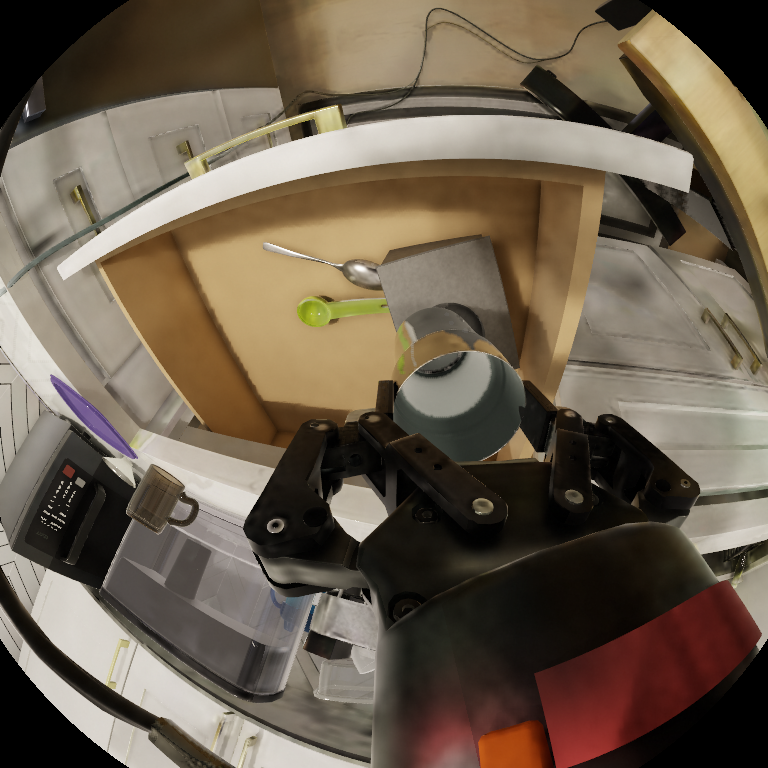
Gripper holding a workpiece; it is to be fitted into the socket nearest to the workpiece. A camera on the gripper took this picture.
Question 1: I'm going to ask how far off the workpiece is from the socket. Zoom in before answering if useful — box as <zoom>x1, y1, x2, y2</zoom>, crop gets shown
<zoom>300, 260, 520, 480</zoom>
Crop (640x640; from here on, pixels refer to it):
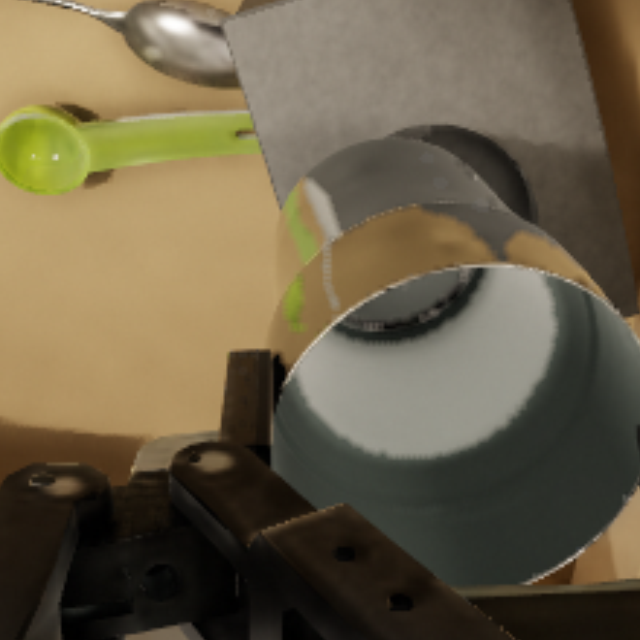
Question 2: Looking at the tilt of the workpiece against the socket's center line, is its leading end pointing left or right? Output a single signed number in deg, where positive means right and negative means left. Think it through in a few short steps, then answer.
Leading end at (385, 240)
50 mm back along its center line: (419, 325)
If it were straight, that would be at (395, 295)
The difference has a component of 25.8 px right
At about 4.76 px/mm, that's 25.8 / 4.76 = 5.4 mm
Its tail end leans asin(5.4 / 50) = 6° that way, so its leading end points left
So: -6
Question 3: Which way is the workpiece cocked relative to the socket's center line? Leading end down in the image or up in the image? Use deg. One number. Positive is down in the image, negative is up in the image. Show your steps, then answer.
Leading end at (385, 240)
50 mm back along its center line: (419, 325)
If it were straight, that would be at (395, 295)
The difference has a component of 30.5 px down in the image
At about 4.58 px/mm, that's 30.5 / 4.58 = 6.7 mm
Its tail end leans asin(6.7 / 50) = 8° that way, so its leading end points up in the image
So: -8
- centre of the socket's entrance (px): (435, 229)
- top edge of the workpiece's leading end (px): (391, 143)
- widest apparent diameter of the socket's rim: 209 px
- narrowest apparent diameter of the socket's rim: 204 px
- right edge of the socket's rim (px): (538, 234)
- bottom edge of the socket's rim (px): (429, 329)
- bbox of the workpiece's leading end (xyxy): [285, 144, 482, 329]
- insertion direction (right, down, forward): [0.10, -0.35, 0.93]
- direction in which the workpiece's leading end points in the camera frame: [-0.01, -0.47, 0.88]
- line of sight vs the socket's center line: 14 deg
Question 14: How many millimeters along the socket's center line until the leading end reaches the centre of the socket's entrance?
Can't tell exactly from nearly end-on: roughly 0 to 28 mm. A side view would help.
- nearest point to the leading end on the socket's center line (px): (444, 248)
